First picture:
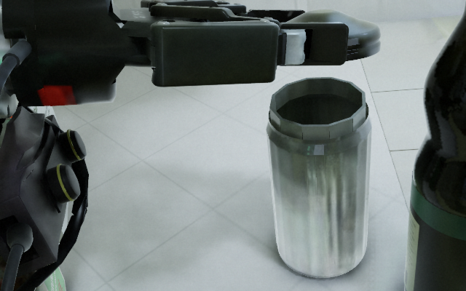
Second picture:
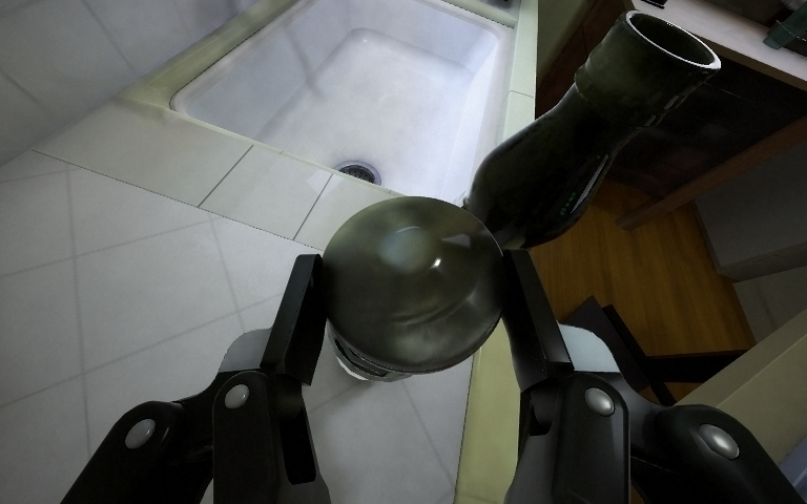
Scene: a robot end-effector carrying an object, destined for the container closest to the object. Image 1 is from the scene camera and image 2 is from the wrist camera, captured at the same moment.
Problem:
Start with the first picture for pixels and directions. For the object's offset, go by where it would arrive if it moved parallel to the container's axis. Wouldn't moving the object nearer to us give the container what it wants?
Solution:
No
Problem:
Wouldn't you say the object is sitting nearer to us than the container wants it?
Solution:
Yes
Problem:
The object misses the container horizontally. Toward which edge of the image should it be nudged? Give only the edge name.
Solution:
left
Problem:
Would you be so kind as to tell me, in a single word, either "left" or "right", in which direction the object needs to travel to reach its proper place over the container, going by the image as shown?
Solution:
left
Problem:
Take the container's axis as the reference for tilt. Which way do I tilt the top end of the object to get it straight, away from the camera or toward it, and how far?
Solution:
Toward the camera, 15.0 degrees
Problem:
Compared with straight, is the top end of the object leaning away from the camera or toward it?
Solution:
Away
